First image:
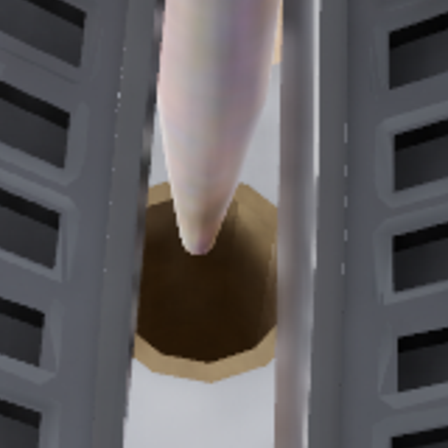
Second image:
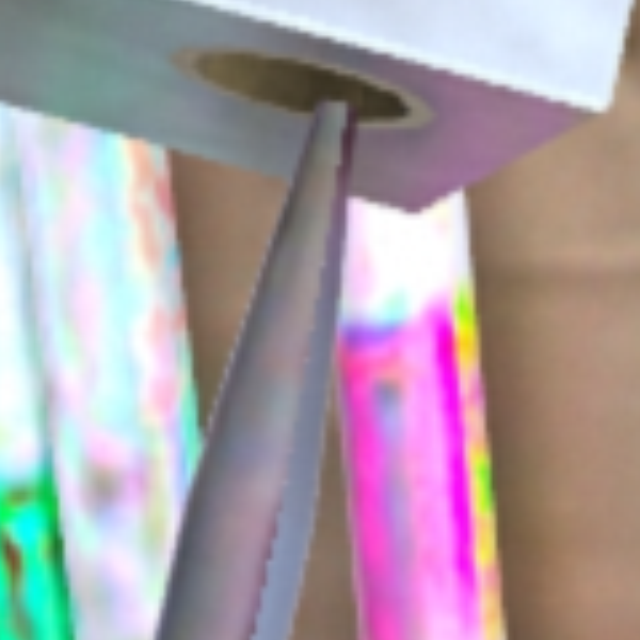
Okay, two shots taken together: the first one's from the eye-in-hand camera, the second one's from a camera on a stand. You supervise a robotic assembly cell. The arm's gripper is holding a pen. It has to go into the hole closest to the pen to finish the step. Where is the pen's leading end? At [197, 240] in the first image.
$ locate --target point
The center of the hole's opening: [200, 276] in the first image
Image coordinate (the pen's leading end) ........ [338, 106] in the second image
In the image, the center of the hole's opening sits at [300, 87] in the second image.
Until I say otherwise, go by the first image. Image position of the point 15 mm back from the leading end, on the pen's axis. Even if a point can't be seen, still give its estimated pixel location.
[208, 133]
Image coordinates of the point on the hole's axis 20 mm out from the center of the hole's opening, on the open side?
[218, 132]
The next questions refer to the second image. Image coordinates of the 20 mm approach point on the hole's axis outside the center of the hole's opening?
[218, 452]
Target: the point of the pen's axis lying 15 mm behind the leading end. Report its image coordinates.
[278, 377]
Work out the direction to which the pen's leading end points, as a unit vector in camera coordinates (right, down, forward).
[0.22, -0.95, 0.21]
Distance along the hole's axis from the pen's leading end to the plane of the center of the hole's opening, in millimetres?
0.3 mm
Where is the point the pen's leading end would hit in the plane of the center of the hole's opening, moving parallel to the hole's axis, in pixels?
[339, 101]
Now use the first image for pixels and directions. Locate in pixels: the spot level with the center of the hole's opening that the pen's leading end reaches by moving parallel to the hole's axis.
[197, 242]
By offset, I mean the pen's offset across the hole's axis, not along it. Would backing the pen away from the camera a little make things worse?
Yes
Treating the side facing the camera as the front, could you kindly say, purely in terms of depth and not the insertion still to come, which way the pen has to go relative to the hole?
Toward the front
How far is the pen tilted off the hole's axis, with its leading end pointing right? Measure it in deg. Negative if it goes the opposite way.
+1
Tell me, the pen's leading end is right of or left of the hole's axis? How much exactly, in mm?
0.5 mm left
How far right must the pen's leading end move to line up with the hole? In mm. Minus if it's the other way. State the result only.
+0.5
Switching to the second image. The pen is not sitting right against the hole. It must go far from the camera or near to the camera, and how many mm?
Near to the camera, by 1.1 mm.
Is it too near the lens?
No
